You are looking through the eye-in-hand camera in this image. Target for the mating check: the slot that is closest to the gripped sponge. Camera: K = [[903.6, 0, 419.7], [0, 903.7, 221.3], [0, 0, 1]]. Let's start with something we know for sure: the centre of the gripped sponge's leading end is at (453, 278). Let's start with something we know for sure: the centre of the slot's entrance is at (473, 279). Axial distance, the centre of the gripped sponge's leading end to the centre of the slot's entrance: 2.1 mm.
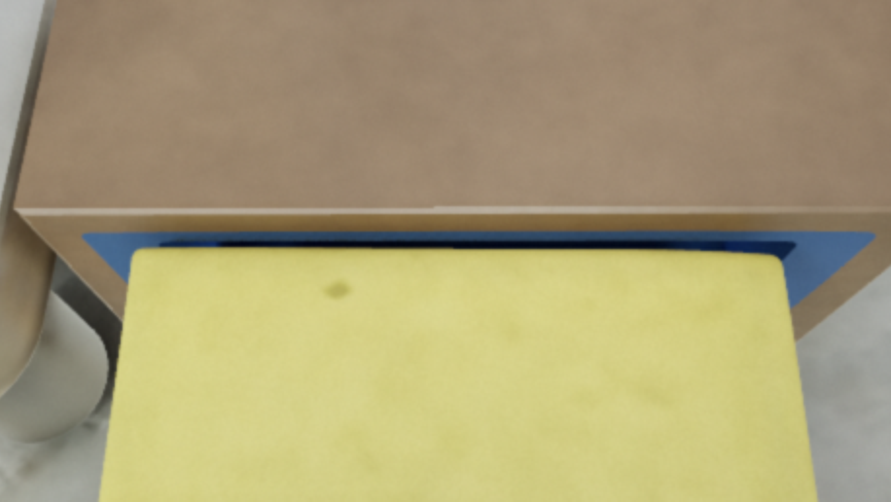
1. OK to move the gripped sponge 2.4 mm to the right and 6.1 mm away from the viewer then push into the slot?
Yes. It's already straight, so go ahead.
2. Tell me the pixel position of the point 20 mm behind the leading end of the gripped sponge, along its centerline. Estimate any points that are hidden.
(454, 452)
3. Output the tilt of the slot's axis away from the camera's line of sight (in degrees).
68.9°
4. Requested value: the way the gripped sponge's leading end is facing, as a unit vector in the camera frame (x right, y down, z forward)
[0.01, -0.92, 0.40]
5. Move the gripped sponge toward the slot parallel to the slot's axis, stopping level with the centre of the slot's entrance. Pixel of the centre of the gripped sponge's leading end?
(453, 261)
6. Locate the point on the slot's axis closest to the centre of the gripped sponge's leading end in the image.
(473, 295)
